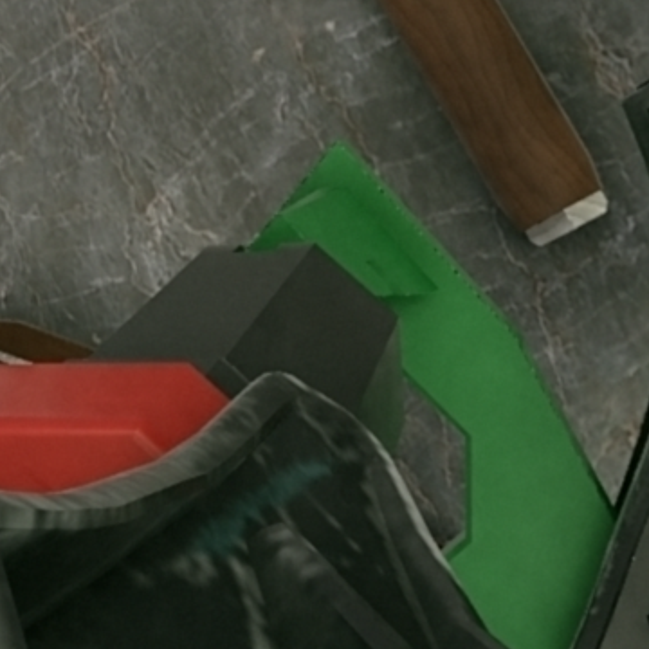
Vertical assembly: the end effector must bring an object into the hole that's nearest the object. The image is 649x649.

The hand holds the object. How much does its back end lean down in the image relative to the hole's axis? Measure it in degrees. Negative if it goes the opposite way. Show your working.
Leading end at (275, 362)
10 mm back along its center line: (261, 382)
If it were straight, that would be at (256, 371)
The difference has a component of 9.9 px down in the image
At about 6.38 px/mm, that's 9.9 / 6.38 = 1.6 mm
Its back end leans asin(1.6 / 10) = 9° that way, so its leading end points up in the image
Answer: 9
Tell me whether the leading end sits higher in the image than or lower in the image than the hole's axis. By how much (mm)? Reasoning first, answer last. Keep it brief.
Leading end at (275, 362), hole at (341, 481)
Gap along the axis ≈ 38.7 mm
Pushed straight in, it lands at (336, 332)
Its miss has a component of 148.8 px up in the image
Scale that way ≈ 5.3 px/mm
Offset = 148.8 / 5.3 = 28.1 mm
Answer: higher, 28.1 mm
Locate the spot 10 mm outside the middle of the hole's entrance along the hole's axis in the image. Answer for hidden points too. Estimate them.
(327, 493)
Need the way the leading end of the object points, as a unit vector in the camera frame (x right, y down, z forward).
[0.36, -0.28, 0.89]
